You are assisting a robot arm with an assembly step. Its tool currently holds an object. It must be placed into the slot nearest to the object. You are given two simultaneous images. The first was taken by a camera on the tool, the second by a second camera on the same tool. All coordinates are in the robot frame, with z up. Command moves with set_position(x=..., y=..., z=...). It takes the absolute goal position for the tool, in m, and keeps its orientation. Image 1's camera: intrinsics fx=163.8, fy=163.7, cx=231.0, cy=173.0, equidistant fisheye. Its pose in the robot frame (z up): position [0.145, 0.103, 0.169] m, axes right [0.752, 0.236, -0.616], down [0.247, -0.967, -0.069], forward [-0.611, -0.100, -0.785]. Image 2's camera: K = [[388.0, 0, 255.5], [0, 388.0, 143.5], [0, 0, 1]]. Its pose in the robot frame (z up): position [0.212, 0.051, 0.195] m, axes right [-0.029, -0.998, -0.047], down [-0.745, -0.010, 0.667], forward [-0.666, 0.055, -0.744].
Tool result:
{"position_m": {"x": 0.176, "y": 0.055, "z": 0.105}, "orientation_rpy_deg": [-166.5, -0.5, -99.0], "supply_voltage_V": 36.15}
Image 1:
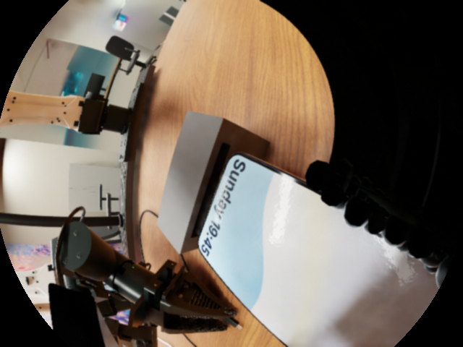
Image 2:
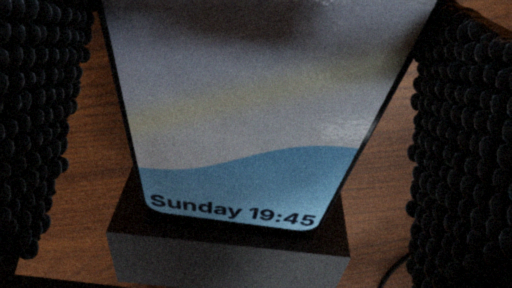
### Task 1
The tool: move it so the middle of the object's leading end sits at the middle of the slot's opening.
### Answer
set_position(x=0.166, y=0.057, z=0.103)
